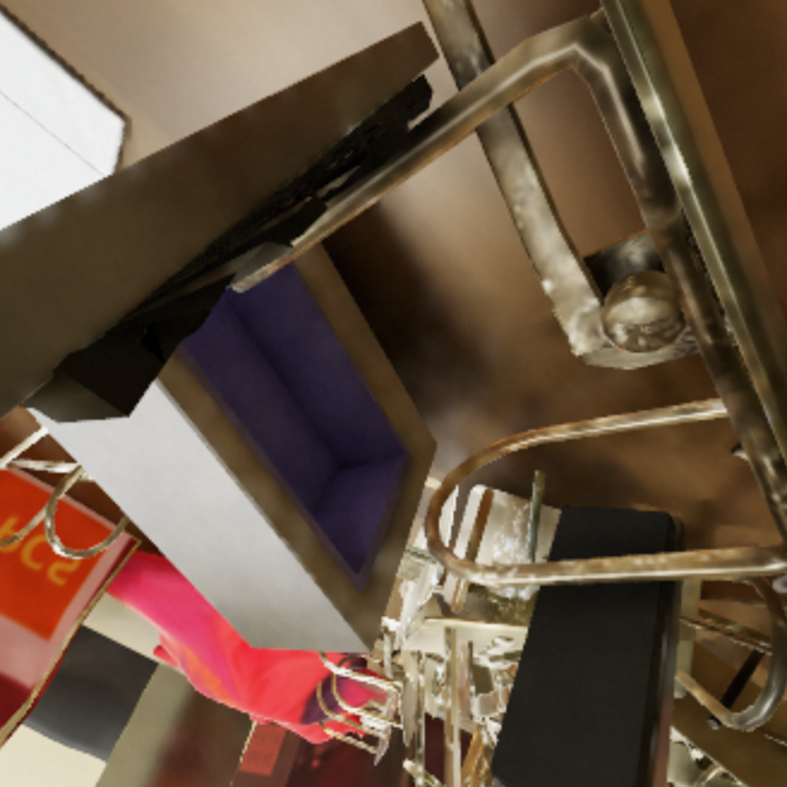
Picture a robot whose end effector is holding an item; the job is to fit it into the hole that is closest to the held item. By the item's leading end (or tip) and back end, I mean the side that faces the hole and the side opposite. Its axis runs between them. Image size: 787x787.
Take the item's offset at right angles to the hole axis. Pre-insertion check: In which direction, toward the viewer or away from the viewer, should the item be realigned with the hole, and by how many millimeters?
Away from the viewer, 10.6 mm

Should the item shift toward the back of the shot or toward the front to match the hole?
Toward the back

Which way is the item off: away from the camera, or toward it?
toward

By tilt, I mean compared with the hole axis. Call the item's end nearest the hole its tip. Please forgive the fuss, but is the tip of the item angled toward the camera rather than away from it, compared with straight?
No

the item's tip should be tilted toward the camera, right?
yes

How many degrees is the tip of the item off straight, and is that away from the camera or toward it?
12°, away from the camera
